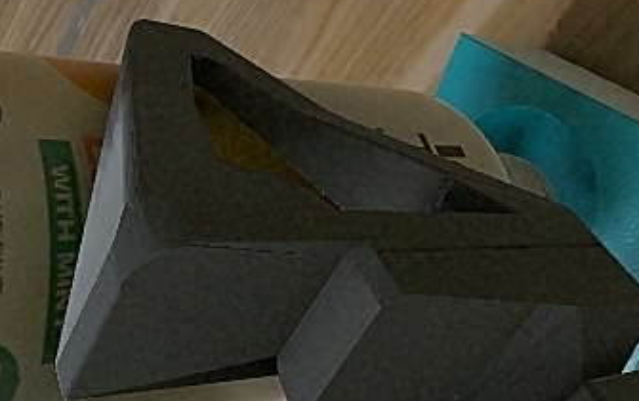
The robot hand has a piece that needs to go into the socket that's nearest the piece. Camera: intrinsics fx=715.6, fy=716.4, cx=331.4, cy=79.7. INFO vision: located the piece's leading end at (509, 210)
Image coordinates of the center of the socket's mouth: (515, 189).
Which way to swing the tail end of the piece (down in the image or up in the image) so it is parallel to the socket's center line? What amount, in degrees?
1.2° down
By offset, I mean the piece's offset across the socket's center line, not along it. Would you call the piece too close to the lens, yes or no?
No
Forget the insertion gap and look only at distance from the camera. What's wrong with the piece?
Too far from the camera.
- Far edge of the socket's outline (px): (446, 197)
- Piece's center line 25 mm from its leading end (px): (459, 214)
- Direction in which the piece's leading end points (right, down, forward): [0.73, 0.08, 0.68]
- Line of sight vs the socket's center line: 29.4°
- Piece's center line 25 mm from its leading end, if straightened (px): (463, 216)
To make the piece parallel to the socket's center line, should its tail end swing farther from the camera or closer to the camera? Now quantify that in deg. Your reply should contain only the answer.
2.9° closer
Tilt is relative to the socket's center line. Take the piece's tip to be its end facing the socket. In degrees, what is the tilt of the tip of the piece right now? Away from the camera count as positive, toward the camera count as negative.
-2.9°
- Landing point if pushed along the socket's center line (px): (511, 210)
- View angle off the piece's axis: 33.0°
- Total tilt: 3.2°
